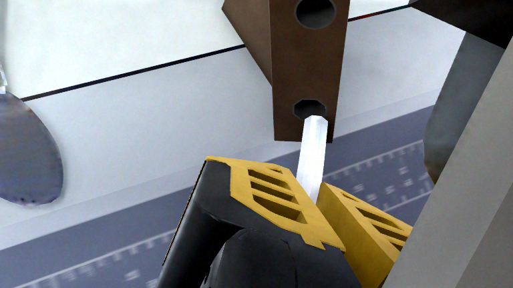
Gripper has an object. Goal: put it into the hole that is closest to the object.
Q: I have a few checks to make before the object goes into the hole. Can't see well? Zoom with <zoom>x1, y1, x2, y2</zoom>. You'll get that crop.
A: <zoom>280, 80, 400, 200</zoom>
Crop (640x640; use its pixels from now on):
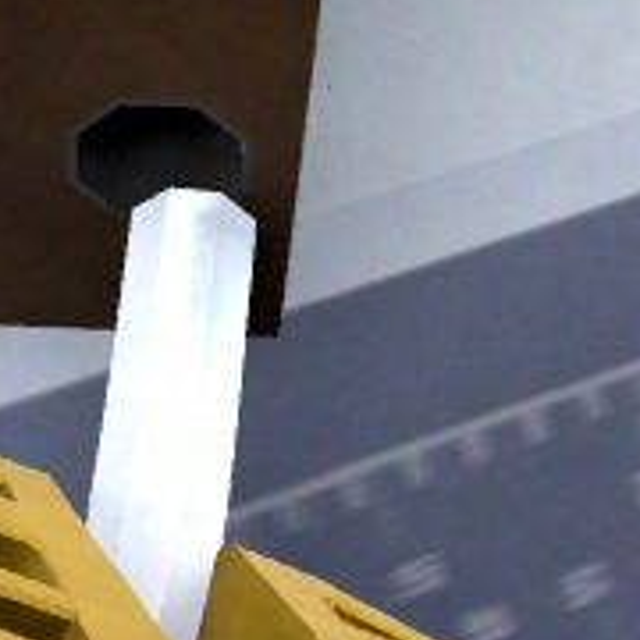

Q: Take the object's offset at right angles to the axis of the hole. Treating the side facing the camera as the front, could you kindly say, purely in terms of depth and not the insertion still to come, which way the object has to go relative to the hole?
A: Toward the front

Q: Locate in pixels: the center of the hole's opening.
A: x=158, y=162

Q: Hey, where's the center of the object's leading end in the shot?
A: x=194, y=230

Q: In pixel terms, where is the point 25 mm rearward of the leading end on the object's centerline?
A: x=139, y=556

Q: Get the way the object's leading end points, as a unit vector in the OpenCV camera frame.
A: [0.21, -0.78, 0.59]

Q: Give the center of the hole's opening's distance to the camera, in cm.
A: 15.5 cm

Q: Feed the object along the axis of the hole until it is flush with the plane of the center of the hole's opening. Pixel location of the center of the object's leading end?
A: x=195, y=182

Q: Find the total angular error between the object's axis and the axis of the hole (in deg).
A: 6.2°

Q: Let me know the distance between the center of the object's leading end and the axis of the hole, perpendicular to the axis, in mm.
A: 3.0 mm
